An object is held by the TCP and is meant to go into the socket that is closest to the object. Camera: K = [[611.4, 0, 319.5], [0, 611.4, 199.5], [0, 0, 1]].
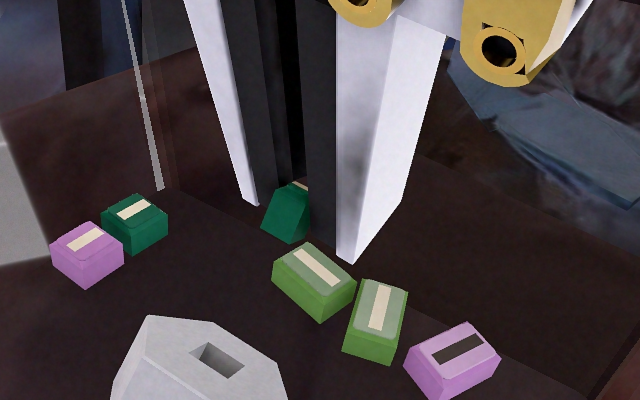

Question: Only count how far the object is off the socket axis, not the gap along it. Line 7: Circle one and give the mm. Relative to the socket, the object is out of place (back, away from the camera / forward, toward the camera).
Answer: Forward, toward the camera, 1.7 mm
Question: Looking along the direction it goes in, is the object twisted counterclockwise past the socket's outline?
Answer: No.
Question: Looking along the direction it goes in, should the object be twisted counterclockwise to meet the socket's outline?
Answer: Yes.
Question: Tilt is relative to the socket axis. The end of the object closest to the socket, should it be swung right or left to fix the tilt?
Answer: It should be swung left.
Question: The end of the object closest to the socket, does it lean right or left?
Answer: It leans right.
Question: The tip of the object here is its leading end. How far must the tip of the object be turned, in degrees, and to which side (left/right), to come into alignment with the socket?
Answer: 5 degrees, left
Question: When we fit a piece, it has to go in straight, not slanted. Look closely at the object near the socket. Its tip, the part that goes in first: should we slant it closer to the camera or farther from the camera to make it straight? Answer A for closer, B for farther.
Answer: A
